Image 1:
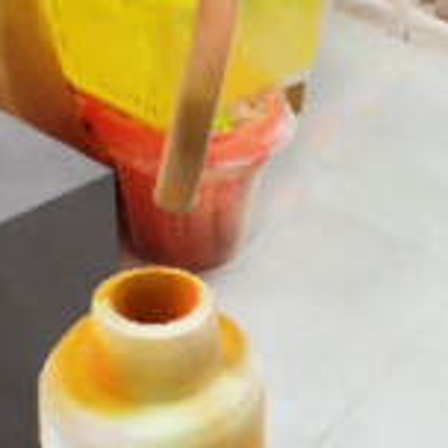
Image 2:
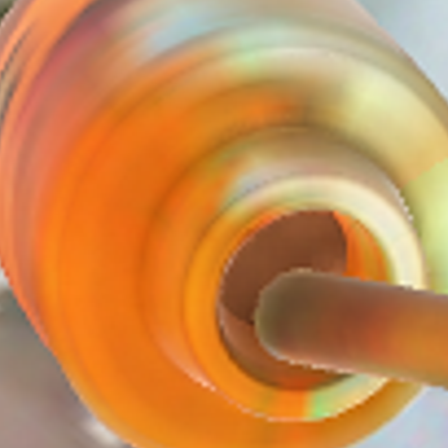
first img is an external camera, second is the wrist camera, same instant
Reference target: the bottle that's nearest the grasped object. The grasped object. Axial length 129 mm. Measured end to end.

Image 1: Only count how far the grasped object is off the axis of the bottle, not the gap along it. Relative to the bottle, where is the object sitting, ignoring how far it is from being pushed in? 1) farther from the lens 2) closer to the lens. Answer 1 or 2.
1

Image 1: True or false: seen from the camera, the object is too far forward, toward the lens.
False

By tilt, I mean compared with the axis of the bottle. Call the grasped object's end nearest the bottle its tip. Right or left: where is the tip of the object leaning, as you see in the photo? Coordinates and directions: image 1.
left

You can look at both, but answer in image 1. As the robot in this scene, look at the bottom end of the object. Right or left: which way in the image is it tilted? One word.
left

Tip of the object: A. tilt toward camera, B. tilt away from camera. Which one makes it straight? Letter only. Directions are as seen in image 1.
A

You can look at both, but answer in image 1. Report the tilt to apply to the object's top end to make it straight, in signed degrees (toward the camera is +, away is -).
-10°

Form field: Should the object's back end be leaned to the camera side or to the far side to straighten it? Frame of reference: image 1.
The back end should be leaned 10° to the far side.

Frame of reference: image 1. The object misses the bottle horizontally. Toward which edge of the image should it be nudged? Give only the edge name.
left

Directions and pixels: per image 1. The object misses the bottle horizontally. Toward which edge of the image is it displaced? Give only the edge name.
right

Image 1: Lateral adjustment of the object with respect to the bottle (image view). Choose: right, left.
Left
